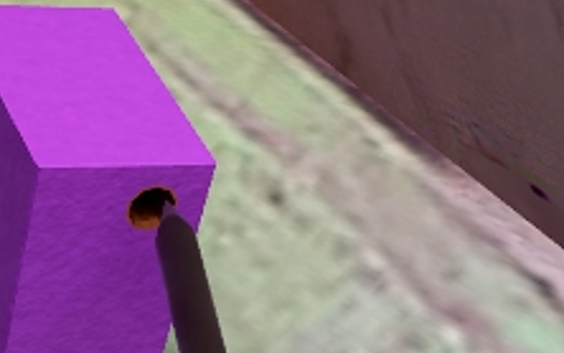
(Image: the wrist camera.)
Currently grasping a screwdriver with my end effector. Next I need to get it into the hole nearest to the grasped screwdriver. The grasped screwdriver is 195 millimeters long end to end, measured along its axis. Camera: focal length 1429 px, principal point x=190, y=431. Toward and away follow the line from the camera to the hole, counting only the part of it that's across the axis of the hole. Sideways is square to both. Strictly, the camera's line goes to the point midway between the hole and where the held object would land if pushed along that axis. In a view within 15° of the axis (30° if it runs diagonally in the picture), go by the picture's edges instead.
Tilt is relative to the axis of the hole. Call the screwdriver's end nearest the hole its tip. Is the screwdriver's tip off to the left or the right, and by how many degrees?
The right, 11°
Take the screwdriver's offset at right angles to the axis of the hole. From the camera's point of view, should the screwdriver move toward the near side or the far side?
Toward the far side.
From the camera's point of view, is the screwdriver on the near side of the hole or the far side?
The near side.
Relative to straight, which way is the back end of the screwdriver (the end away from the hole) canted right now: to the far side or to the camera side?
Camera side
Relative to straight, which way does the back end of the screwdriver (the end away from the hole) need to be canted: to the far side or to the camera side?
Far side
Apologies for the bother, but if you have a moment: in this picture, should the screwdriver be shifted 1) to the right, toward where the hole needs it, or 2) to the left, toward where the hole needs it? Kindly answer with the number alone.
2
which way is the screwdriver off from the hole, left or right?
right
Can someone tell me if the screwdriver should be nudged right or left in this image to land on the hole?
It should be nudged left.
